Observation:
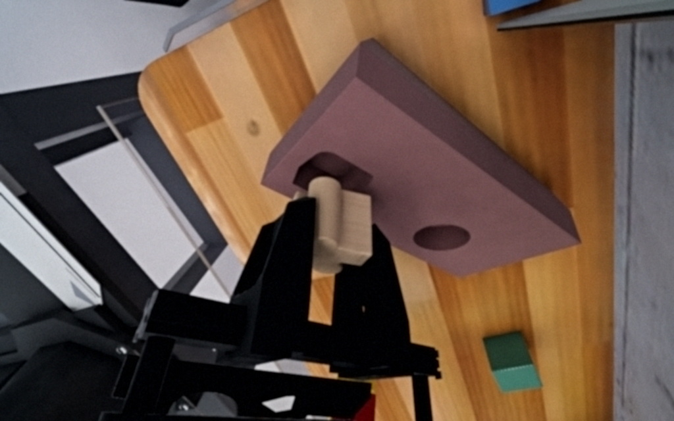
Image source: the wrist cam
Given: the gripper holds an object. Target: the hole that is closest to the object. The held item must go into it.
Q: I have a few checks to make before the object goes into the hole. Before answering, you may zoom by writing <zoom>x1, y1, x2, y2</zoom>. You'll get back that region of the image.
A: <zoom>250, 100, 430, 280</zoom>
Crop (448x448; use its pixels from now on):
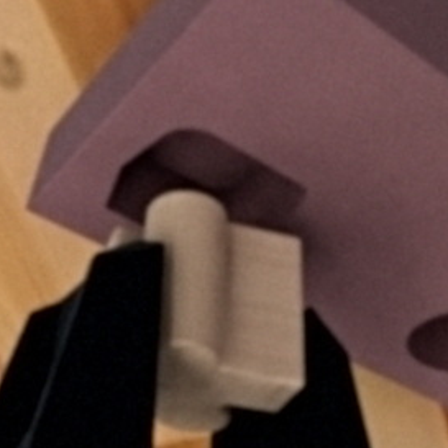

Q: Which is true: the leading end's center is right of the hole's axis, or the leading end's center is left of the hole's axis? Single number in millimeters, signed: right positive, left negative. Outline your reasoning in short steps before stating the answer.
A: Leading end at (196, 250), hole at (202, 198)
Gap along the axis ≈ 9.7 mm
Pushed straight in, it lands at (203, 204)
Its miss has a component of 2.1 px right
Scale that way ≈ 5.84 px/mm
Offset = 2.1 / 5.84 = 0.4 mm
=> 0.4

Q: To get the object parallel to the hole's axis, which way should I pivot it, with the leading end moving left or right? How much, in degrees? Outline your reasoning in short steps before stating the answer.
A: Leading end at (196, 250)
20 mm back along its center line: (189, 358)
If it were straight, that would be at (179, 357)
The difference has a component of 9.9 px right
At about 6.6 px/mm, that's 9.9 / 6.6 = 1.5 mm
Its rear end leans asin(1.5 / 20) = 4° that way, so its leading end points left
=> right, 4°

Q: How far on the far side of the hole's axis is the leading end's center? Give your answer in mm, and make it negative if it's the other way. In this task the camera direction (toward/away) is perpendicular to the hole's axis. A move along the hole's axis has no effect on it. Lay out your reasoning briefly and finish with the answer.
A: Leading end at (196, 250), hole at (202, 198)
Gap along the axis ≈ 9.7 mm
Pushed straight in, it lands at (203, 204)
Its miss has a component of 5.7 px farther from the camera
Scale that way ≈ 3.6 px/mm
Offset = 5.7 / 3.6 = 1.6 mm
=> 1.6
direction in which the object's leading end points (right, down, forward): [0.04, -0.84, 0.54]
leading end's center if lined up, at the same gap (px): (195, 244)
